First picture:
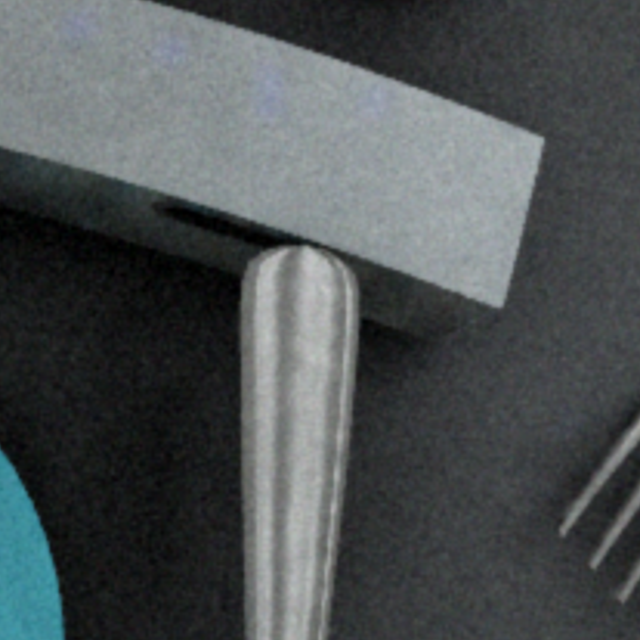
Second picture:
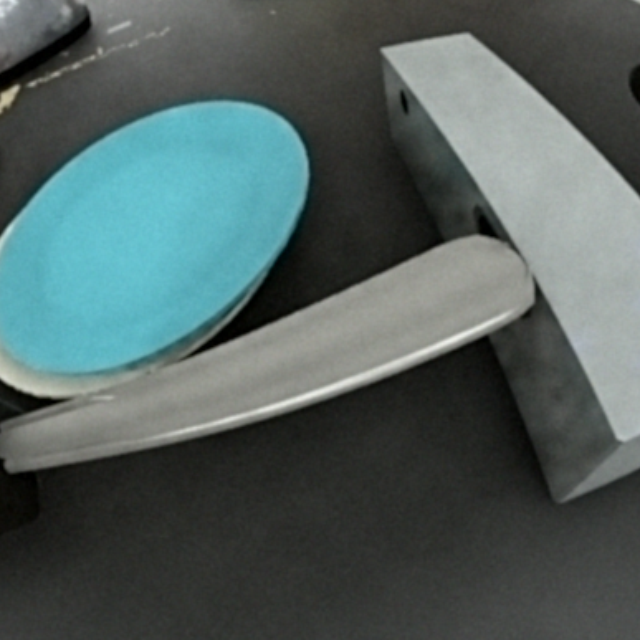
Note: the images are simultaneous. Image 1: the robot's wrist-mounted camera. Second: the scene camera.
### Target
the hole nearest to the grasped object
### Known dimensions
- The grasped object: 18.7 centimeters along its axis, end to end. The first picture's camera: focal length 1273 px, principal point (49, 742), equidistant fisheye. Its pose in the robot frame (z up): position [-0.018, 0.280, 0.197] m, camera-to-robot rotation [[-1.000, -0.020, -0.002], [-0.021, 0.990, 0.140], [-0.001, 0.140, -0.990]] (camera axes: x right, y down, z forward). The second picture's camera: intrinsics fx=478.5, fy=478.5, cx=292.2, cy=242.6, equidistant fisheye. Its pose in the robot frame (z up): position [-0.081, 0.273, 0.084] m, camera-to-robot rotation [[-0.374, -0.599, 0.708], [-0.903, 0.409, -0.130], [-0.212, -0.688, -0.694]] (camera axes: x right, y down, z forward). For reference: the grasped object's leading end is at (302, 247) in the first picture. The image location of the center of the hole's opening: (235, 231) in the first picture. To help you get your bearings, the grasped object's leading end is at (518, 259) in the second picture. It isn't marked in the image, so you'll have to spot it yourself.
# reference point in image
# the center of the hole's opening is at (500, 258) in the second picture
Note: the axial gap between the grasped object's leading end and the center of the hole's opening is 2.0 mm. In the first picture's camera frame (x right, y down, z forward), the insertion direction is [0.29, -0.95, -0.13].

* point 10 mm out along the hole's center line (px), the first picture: (215, 296)
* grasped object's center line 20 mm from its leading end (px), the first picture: (297, 393)
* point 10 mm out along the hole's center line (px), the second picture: (446, 273)
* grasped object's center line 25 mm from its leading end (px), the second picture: (362, 332)
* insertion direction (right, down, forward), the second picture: [0.97, -0.24, -0.06]
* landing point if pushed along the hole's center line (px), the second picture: (530, 255)
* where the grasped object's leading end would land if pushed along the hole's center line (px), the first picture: (306, 233)
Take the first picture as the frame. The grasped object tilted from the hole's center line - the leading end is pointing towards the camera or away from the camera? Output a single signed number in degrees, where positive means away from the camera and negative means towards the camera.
1
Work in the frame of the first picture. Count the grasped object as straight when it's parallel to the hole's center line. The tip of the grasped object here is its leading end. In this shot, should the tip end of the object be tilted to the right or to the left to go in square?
It should be tilted to the right.
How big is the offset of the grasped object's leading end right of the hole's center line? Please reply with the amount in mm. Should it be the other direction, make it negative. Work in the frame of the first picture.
9.3
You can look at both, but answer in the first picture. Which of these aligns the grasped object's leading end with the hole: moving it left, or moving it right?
left
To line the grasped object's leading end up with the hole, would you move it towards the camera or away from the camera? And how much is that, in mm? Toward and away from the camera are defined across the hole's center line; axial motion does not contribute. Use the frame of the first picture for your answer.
8.8 mm away
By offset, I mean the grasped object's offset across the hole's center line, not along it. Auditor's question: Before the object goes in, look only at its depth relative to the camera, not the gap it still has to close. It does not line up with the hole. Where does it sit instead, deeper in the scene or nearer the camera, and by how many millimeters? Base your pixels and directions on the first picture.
Nearer the camera, 8.8 mm
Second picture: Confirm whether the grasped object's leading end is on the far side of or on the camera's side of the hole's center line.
camera's side
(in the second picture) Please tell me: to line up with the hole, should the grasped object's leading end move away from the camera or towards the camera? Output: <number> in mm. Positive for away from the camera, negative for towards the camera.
12.8
